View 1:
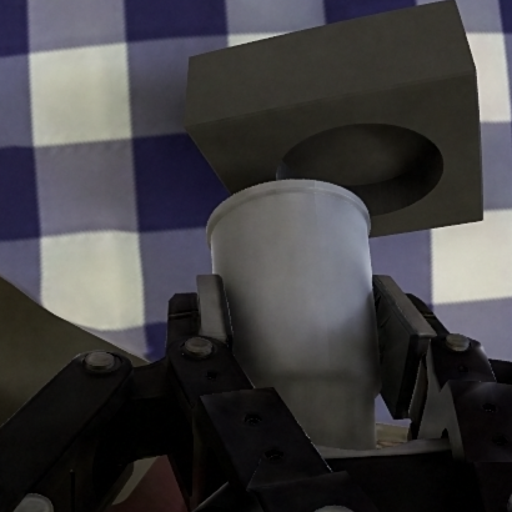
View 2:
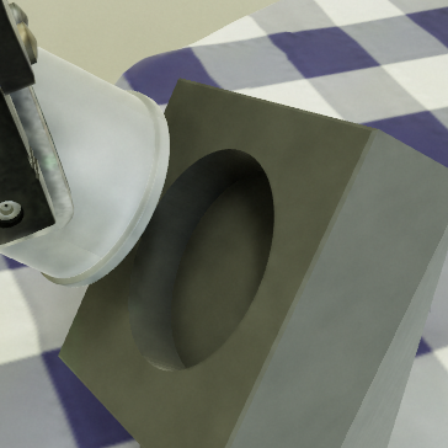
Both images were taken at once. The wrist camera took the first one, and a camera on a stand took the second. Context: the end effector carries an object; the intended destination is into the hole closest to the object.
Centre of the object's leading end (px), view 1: (288, 228)
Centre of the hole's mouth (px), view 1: (360, 175)
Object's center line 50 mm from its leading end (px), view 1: (301, 404)
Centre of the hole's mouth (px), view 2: (194, 258)
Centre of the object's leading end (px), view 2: (100, 190)
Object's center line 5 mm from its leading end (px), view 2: (82, 181)
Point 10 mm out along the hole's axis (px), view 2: (156, 243)
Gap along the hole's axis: 16.1 mm
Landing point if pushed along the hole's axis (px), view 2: (159, 214)
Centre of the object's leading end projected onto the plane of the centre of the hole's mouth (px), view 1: (287, 179)

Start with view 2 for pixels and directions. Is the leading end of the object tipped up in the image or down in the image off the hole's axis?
Down

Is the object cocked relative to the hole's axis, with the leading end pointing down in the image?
Yes

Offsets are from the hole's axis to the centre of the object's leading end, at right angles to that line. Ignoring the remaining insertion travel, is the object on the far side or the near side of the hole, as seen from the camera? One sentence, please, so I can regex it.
It is on the far side.

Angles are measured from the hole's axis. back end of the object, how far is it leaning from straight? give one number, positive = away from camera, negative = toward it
-4.9°

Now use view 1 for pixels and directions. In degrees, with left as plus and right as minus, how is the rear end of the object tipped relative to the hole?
-3.9°

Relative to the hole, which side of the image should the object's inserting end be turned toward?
Right

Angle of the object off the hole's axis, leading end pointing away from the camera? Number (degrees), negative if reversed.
+4.0

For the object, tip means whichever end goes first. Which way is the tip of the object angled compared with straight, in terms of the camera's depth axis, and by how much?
Away from the camera, 4.0°
